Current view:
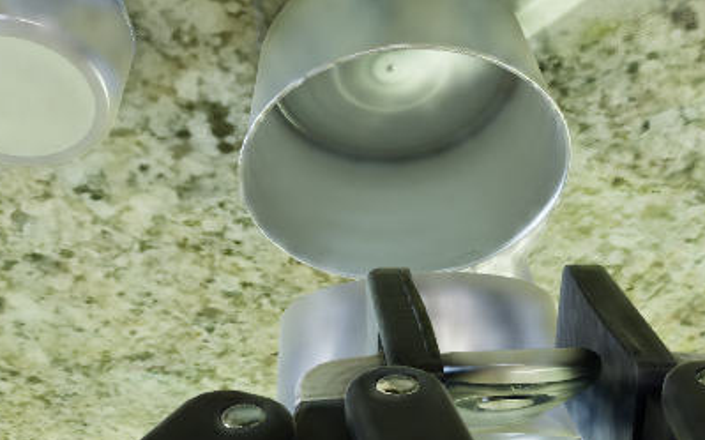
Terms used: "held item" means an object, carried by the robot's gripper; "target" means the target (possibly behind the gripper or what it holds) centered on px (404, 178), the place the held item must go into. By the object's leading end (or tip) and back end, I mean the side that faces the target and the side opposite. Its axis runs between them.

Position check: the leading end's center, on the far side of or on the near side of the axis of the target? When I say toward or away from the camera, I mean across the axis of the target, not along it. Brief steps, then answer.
Leading end at (415, 307), target at (404, 178)
Gap along the axis ≈ 35.5 mm
Pushed straight in, it lands at (403, 201)
Its miss has a component of 23.5 px to the far side
Scale that way ≈ 2.61 px/mm
Offset = 23.5 / 2.61 = 9.0 mm
Final answer: far side

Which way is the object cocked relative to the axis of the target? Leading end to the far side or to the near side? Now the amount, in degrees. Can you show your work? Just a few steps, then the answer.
If it were straight, the object would be seen about 53° from end-on
It's seen about 76° from end-on
Its back end leans 76 - 53 = 23° to the far side, so its leading end points to the near side
Final answer: near side, 23°

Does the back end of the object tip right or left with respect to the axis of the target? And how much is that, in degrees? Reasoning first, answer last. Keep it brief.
Leading end at (415, 307)
10 mm back along its center line: (418, 348)
If it were straight, that would be at (419, 341)
The difference has a component of 1.6 px left
At about 4.22 px/mm, that's 1.6 / 4.22 = 0.4 mm
Its back end leans asin(0.4 / 10) = 2° that way, so its leading end points right
Final answer: left, 2°

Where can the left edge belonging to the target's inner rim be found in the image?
(245, 196)

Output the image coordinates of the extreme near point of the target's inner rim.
(390, 51)

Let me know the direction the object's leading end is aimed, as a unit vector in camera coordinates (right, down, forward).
[-0.04, -0.93, 0.35]

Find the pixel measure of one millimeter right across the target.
3.8

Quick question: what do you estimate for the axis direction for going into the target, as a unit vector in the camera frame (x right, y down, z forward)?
[-0.02, -0.72, 0.69]
